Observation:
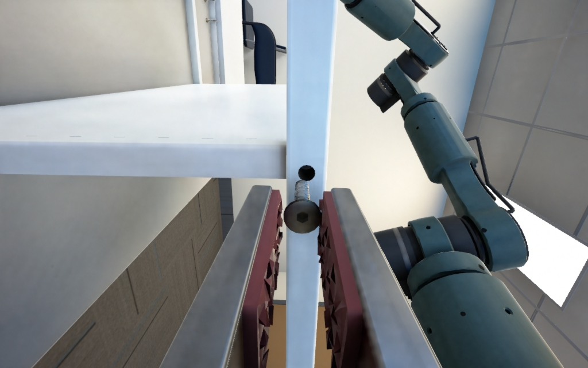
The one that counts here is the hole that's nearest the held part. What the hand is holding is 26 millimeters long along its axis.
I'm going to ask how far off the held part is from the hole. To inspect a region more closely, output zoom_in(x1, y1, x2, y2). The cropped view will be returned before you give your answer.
zoom_in(240, 150, 340, 250)
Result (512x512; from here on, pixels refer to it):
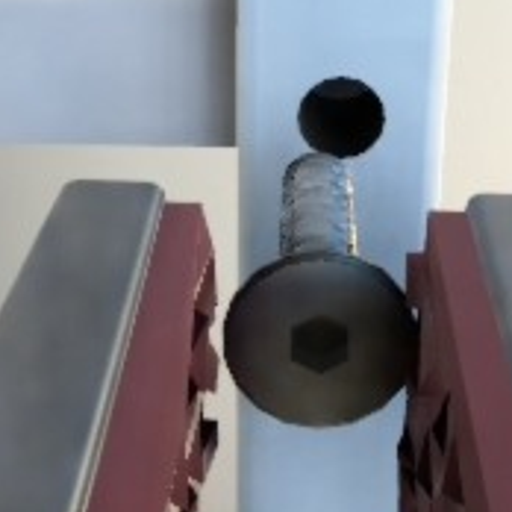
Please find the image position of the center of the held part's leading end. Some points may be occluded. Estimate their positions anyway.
(316, 181)
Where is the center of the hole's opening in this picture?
(341, 118)
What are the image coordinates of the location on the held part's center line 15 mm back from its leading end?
(318, 264)
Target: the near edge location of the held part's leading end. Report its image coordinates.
(316, 148)
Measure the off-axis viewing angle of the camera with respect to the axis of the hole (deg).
21
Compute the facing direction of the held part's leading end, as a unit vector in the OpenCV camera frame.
[0.02, -0.33, 0.94]
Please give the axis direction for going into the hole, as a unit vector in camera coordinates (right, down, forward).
[0.03, -0.39, 0.92]
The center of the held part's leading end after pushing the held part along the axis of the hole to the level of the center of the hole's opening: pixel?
(317, 155)
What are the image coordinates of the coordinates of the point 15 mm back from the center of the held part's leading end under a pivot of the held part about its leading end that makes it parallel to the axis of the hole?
(314, 280)
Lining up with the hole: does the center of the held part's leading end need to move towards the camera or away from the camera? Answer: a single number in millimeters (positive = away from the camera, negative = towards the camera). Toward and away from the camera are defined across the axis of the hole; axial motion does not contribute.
-2.9
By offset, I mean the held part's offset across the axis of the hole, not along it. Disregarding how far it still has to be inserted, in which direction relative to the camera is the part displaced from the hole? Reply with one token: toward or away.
away
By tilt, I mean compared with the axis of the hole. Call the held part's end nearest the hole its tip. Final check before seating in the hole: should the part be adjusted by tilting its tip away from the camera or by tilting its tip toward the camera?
It should be adjusted by tilting its tip 4° toward the camera.
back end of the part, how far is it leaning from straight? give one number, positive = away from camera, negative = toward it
-4°
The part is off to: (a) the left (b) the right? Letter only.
a
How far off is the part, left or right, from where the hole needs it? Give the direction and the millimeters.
1.8 mm left
